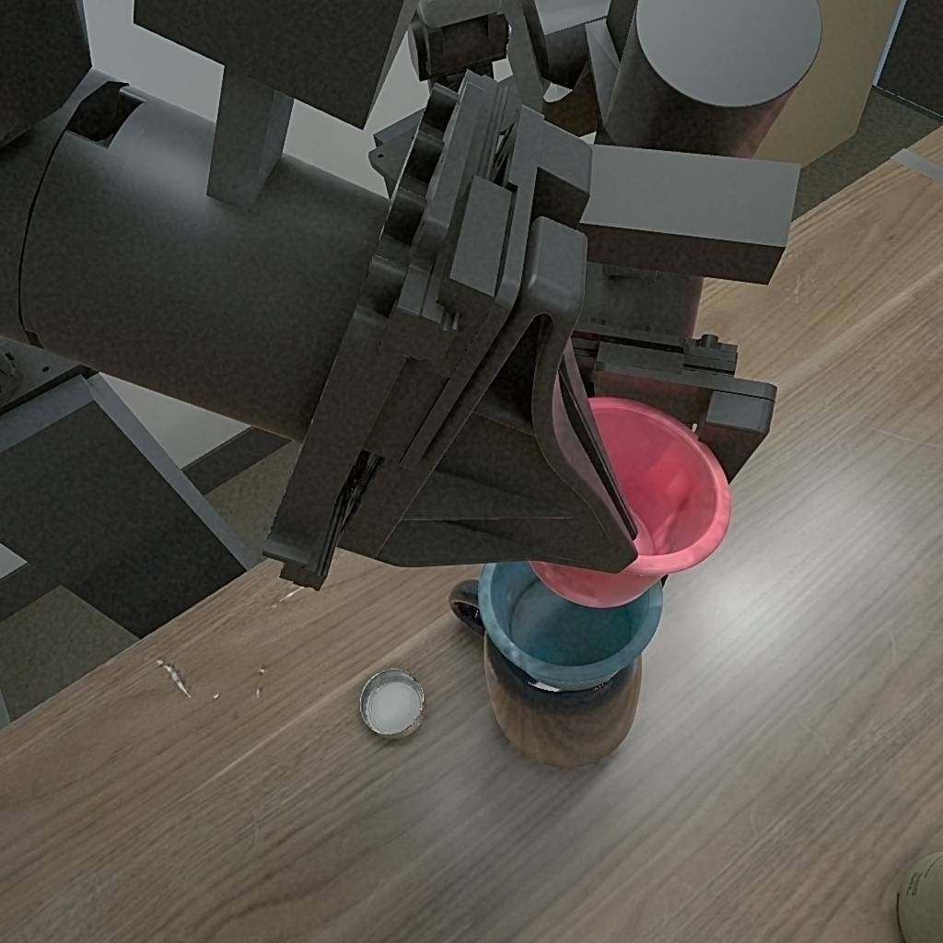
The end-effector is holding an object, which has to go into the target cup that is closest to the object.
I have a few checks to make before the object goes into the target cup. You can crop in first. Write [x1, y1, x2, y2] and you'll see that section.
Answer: [440, 420, 750, 730]
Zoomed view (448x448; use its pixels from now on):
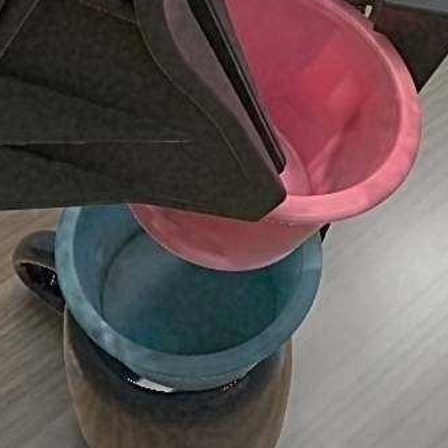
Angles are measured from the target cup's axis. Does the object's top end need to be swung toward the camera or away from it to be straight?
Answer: The top end needs to be swung toward the camera.
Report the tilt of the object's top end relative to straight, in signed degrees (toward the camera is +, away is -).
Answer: -5°
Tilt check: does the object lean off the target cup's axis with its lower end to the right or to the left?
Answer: left
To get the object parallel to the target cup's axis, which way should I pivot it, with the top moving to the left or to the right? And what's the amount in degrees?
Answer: 16° left
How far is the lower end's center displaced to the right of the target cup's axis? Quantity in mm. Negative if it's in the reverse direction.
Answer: 8.0
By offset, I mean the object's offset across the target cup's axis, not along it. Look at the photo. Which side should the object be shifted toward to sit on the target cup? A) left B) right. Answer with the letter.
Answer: A
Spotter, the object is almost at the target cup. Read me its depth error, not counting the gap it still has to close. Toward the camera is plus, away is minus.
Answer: -5.2 mm
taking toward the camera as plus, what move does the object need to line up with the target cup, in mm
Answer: +5.2 mm
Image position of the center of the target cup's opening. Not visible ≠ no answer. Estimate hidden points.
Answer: [186, 244]
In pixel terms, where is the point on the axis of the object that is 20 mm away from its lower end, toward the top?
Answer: [239, 140]
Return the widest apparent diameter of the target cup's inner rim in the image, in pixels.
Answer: 229
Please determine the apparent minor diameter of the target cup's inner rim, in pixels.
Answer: 209
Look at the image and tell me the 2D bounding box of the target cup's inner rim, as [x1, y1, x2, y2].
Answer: [74, 144, 302, 355]
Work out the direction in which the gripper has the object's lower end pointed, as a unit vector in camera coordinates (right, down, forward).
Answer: [-0.17, 0.58, 0.80]
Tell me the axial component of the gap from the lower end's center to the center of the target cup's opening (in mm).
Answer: 30.9
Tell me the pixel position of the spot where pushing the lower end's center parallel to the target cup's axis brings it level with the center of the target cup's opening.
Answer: [214, 228]
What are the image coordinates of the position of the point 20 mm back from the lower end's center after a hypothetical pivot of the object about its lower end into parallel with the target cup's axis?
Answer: [217, 144]
